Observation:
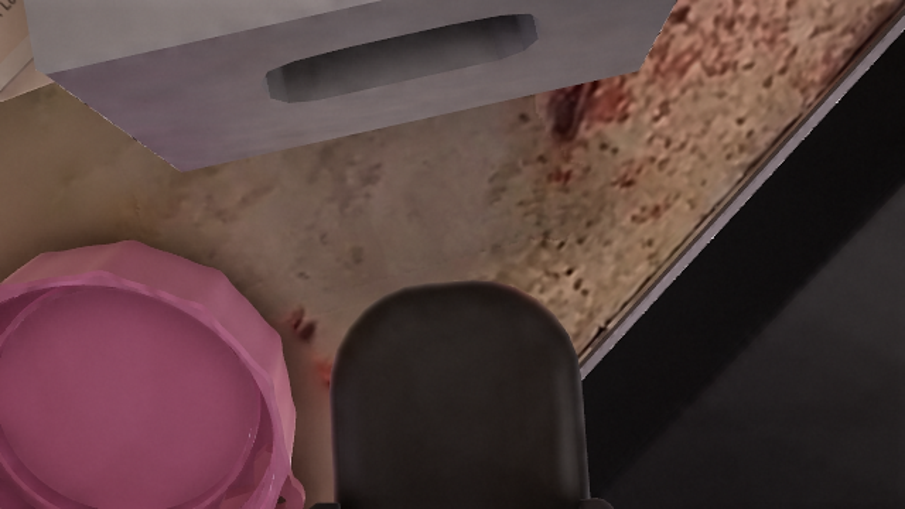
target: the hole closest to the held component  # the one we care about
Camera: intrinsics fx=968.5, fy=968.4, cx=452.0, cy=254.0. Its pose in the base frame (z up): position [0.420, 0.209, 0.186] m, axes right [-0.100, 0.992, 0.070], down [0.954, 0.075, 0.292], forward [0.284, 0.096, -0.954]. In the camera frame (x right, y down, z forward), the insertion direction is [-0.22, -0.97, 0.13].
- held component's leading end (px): (449, 283)
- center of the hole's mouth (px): (402, 59)
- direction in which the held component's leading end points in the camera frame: [-0.06, -0.99, 0.12]
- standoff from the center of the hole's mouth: 24 mm
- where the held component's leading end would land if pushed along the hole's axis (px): (405, 86)
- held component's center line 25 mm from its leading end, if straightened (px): (497, 496)

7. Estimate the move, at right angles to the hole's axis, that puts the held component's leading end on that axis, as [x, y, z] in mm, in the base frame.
[-4.0, -0.9, 8.7]

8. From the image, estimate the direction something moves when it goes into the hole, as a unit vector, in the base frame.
[-0.86, -0.28, -0.42]

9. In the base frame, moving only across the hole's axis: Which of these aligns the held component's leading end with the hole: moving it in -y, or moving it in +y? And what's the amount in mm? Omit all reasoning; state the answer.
-y, 1 mm

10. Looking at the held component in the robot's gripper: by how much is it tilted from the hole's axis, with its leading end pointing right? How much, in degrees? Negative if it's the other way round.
9

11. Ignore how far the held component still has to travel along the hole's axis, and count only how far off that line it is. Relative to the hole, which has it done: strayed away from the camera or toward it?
away

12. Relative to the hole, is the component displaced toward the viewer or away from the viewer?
Away from the viewer
